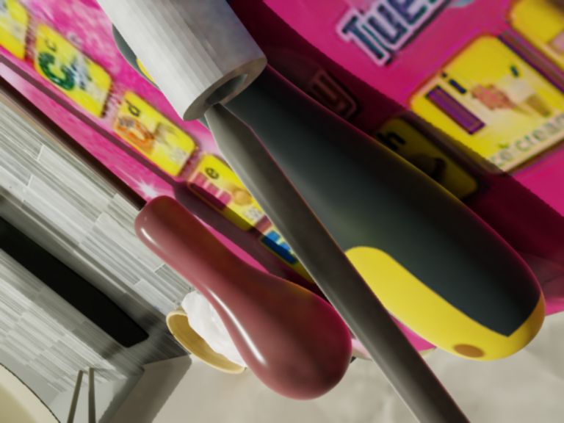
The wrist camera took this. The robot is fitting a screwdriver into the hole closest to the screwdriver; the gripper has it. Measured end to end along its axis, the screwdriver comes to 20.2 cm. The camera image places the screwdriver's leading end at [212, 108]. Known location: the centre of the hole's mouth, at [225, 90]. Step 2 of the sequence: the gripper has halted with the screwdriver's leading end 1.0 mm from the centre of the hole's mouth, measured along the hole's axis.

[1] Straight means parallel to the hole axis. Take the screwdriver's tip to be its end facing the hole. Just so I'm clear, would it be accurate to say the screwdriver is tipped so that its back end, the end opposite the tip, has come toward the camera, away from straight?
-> Yes

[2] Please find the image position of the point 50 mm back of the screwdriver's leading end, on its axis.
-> [400, 363]

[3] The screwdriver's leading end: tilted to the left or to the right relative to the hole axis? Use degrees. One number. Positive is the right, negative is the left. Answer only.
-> -1

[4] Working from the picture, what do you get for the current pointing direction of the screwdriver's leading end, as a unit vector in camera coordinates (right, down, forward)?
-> [-0.59, -0.80, 0.07]

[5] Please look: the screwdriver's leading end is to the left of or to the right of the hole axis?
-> Left

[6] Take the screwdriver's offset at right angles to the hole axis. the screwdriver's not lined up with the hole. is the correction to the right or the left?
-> to the right

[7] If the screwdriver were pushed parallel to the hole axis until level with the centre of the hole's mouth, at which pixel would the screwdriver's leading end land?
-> [208, 103]

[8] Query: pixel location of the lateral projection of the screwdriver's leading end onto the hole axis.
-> [229, 95]

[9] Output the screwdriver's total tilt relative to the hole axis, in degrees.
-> 3°
